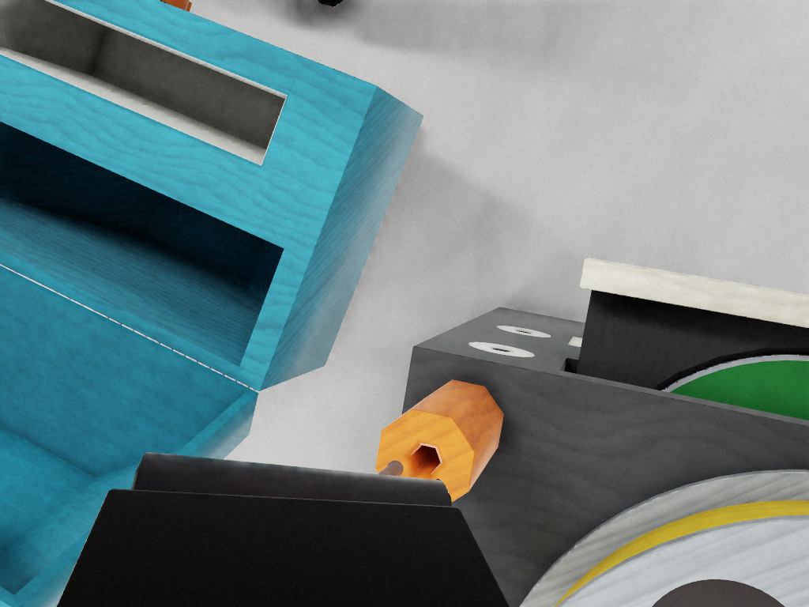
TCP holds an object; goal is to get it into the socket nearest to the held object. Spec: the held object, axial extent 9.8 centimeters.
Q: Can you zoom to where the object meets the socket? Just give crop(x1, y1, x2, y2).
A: crop(310, 400, 450, 540)
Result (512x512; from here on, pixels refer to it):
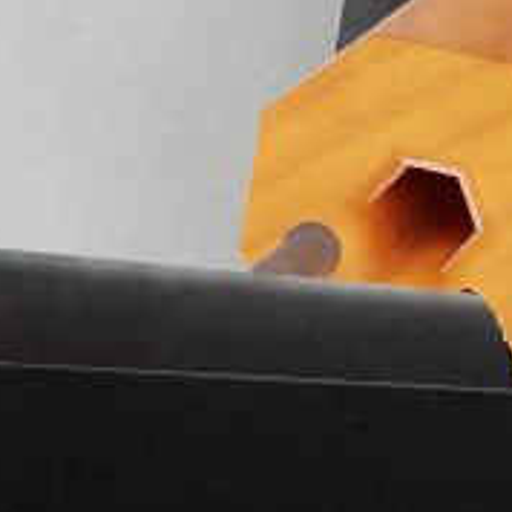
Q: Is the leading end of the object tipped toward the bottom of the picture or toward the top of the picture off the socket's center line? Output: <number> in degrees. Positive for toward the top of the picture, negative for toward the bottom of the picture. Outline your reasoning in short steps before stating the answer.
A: Leading end at [320, 244]
10 mm back along its center line: [264, 290]
If it were straight, that would be at [274, 288]
The difference has a component of 2.6 px toward the bottom of the picture
At about 17.51 px/mm, that's 2.6 / 17.51 = 0.1 mm
Its rear end leans asin(0.1 / 10) = 1° that way, so its leading end points toward the top of the picture
So: 1
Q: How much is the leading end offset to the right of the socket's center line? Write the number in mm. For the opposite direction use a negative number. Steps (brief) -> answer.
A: Leading end at [320, 244], socket at [416, 222]
Gap along the axis ≈ 7.2 mm
Pushed straight in, it lands at [351, 215]
Its miss has a component of 65.6 px left
Scale that way ≈ 15.75 px/mm
Offset = 65.6 / 15.75 = 4.2 mm
So: -4.2
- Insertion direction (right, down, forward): [0.25, -0.06, 0.96]
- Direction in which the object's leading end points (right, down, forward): [0.31, -0.08, 0.95]
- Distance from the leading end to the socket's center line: 4.2 mm
